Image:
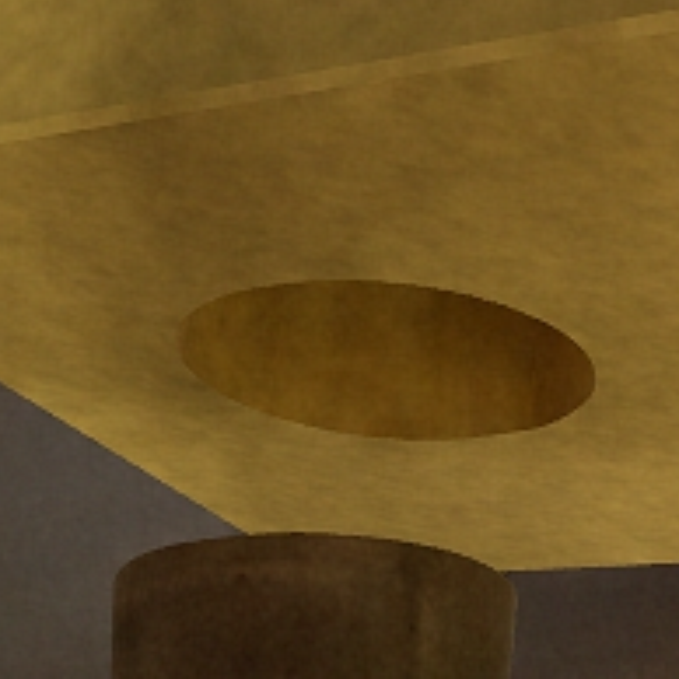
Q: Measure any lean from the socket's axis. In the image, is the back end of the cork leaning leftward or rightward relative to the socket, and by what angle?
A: Rightward, 3.8°
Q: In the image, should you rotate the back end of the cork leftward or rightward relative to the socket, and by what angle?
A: Leftward, 3.8°
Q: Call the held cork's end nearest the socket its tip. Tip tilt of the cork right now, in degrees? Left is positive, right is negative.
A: +3.8°
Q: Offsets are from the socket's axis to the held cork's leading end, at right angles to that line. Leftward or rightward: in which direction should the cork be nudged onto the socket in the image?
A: Rightward
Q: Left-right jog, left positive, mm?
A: -2.4 mm
